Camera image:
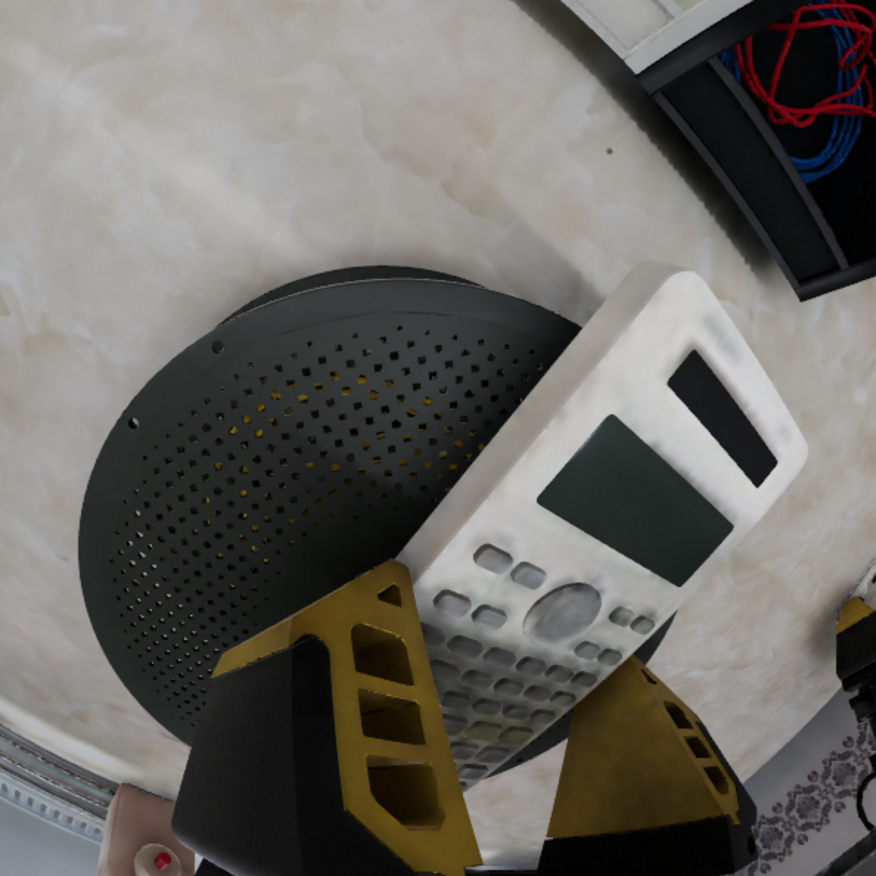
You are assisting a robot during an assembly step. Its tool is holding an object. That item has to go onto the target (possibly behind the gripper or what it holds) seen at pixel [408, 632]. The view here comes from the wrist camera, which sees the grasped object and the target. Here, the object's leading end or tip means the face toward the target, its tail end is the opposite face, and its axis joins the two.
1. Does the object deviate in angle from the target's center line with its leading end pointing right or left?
left
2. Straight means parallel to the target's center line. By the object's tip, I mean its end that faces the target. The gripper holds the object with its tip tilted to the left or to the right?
The tip is tilted to the left.
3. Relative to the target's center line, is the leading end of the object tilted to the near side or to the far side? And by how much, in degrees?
6 degrees to the near side
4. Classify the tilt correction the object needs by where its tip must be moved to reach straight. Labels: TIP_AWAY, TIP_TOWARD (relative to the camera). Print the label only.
TIP_AWAY
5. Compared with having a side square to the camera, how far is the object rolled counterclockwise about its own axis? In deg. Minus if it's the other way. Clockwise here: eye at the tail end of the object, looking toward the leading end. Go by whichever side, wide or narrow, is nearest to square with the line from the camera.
27
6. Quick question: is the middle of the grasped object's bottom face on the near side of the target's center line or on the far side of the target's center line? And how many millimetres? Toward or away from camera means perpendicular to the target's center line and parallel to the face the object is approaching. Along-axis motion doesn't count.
15.8 mm to the near side
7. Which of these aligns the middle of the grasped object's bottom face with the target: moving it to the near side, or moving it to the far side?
far side
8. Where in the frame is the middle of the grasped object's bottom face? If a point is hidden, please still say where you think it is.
(520, 603)
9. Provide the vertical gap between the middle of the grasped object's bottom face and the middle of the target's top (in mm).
20.1
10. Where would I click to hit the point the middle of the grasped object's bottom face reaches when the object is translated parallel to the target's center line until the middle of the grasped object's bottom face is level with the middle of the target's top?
(497, 559)
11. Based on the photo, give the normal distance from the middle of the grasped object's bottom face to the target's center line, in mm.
35.4
